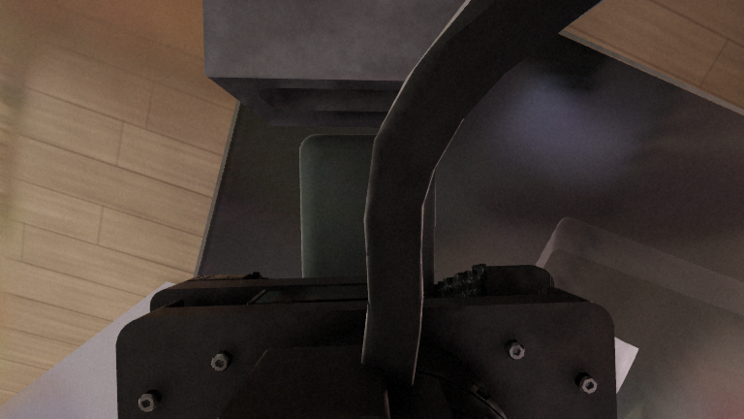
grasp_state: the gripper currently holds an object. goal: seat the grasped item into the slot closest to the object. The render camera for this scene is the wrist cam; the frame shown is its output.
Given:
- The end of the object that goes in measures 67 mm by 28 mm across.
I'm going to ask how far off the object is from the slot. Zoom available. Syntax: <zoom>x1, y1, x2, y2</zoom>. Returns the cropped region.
<zoom>180, 0, 500, 320</zoom>
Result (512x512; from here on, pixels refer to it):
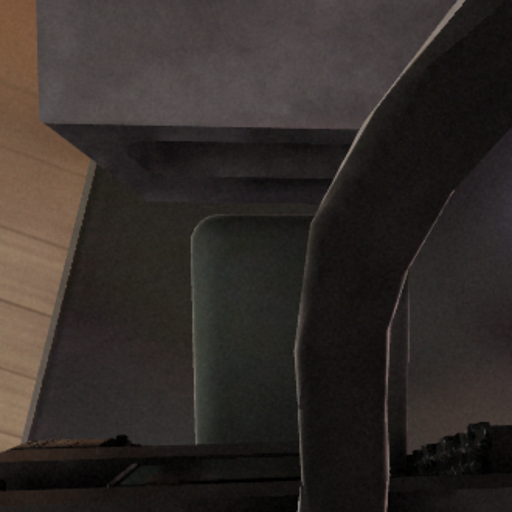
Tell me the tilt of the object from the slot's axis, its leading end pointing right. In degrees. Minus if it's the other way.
-0.4
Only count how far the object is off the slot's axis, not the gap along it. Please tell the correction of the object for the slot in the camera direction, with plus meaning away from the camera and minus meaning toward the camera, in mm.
-10 mm
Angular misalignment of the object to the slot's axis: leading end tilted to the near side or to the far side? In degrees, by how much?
near side, 1.2°
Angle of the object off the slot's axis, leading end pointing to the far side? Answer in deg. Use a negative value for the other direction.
-1.2
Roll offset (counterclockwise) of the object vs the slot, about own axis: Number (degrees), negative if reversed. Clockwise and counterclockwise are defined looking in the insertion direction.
0.7
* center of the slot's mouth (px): [255, 162]
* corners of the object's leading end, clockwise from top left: [201, 211], [400, 211], [386, 223], [213, 222]
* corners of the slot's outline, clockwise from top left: [112, 139], [386, 144], [366, 179], [150, 175]
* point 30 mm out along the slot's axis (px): [255, 265]
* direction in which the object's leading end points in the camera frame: [0.00, -1.00, -0.08]
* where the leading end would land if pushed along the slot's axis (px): [301, 173]
